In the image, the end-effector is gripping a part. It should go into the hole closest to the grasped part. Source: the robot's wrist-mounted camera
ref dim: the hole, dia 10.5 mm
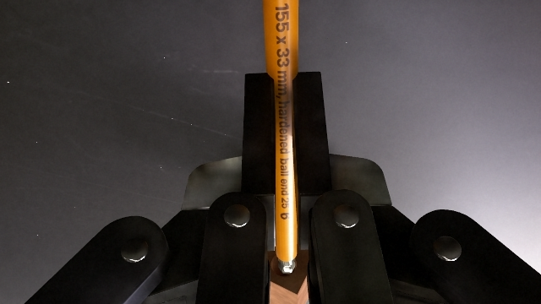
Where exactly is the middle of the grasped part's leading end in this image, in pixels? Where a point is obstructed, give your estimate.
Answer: (286, 267)
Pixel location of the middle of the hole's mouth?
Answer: (283, 264)
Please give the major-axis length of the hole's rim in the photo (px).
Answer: 25 px
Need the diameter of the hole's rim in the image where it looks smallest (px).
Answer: 24 px
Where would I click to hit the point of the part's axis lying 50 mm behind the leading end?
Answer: (285, 192)
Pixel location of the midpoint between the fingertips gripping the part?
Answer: (282, 101)
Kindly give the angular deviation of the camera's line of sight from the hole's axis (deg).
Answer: 20°
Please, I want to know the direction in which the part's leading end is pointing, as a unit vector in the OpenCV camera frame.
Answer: [0.03, 0.63, 0.78]
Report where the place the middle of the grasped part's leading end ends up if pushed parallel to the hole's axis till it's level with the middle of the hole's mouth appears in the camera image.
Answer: (287, 282)
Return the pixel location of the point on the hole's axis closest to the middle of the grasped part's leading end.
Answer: (282, 248)
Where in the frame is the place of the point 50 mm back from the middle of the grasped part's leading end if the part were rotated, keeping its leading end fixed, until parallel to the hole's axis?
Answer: (283, 210)
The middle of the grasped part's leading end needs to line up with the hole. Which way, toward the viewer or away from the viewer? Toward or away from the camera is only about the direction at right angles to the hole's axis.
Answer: Away
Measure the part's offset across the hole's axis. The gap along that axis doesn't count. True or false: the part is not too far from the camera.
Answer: True
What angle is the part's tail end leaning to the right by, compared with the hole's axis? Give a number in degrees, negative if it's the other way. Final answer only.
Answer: +1
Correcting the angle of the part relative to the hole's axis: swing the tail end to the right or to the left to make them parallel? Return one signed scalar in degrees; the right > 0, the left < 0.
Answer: -1
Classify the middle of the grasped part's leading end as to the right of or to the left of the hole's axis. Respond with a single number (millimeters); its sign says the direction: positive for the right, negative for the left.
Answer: +1.1
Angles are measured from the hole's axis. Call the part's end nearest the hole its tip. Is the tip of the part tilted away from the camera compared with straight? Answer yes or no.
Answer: no
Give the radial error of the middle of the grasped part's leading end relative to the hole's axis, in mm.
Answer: 7.8 mm
